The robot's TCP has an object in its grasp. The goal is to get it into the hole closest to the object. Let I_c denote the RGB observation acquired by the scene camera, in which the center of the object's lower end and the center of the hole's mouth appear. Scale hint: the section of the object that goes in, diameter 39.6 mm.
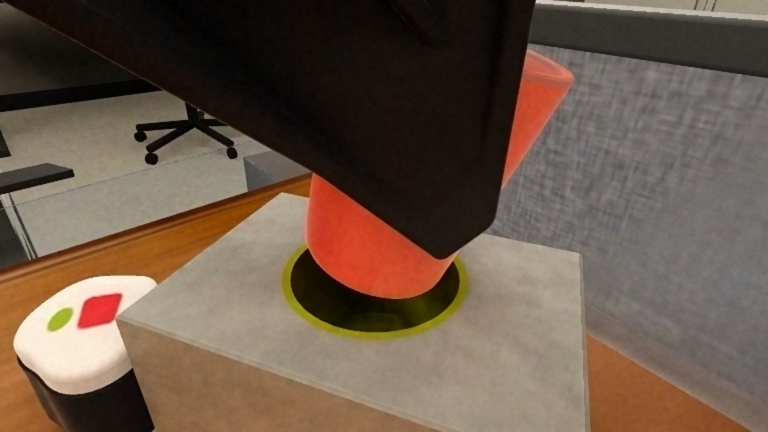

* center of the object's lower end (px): (372, 253)
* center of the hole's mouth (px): (374, 271)
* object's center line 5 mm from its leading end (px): (378, 236)
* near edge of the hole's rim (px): (374, 332)
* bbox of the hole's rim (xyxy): [290, 228, 459, 332]
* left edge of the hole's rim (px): (290, 269)
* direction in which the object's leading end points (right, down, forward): [-0.30, 0.81, 0.50]
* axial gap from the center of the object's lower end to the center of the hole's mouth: 4.0 mm
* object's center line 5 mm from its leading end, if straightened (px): (372, 235)
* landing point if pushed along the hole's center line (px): (372, 267)
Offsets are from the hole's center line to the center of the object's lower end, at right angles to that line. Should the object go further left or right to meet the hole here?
right
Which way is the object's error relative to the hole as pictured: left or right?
Left
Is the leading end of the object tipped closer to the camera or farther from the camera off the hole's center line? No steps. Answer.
farther
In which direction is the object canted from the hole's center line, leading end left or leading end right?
left
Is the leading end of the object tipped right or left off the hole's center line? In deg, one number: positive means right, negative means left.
-16
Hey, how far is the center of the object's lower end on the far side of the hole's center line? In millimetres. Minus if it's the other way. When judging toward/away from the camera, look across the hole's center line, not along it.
1.6
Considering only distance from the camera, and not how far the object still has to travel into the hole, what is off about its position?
It is too far from the camera
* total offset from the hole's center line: 1.7 mm
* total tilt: 16°
